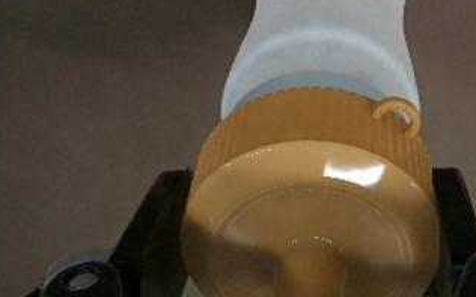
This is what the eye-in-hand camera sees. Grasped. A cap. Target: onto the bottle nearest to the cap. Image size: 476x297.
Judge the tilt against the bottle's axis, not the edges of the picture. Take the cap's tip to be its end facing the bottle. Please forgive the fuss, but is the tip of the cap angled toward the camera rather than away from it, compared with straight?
Yes
